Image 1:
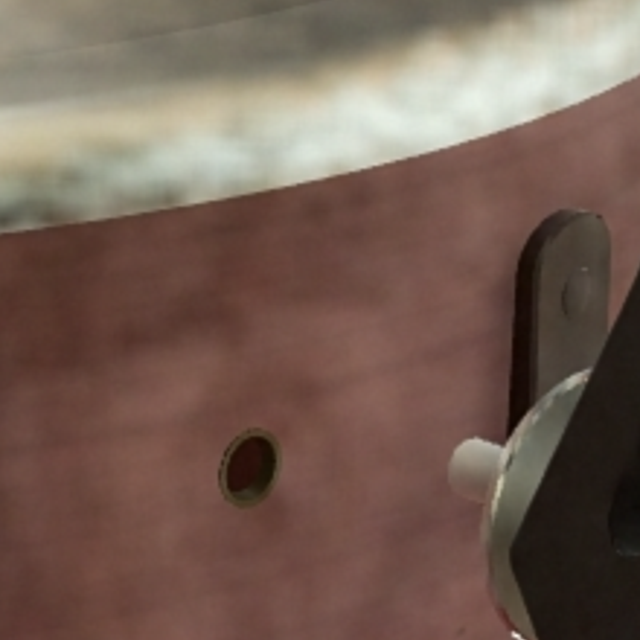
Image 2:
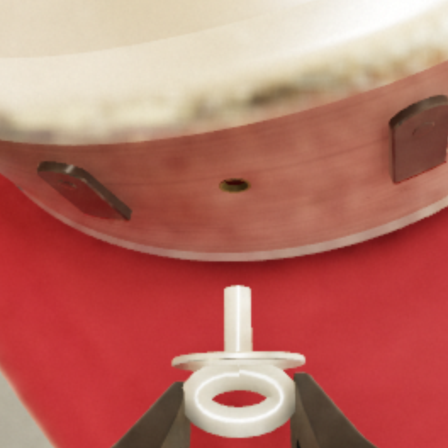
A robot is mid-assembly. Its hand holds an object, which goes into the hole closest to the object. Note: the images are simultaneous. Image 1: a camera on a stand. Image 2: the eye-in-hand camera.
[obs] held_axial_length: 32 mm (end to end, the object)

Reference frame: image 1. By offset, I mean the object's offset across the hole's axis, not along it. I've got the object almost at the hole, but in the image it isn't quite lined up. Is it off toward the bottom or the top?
top
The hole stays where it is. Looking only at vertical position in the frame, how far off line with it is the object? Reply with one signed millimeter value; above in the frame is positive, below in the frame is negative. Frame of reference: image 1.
+7.3 mm
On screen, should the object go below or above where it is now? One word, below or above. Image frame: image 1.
below
